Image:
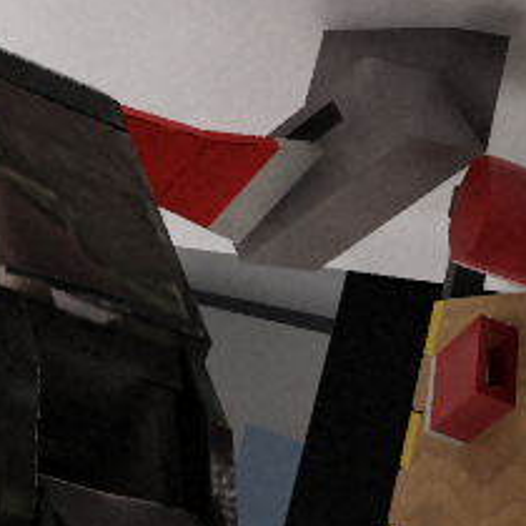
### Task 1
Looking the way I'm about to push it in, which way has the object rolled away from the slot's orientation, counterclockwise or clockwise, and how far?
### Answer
Counterclockwise, 11.1°.

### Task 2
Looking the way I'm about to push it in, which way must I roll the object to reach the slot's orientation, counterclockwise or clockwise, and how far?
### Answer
Clockwise, 11.1°.

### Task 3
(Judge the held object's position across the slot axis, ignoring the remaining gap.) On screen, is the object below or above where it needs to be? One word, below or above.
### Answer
below

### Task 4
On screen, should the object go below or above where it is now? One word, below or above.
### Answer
above

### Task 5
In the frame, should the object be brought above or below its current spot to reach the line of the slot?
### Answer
Above

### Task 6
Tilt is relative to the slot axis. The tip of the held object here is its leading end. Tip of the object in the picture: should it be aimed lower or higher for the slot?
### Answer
higher
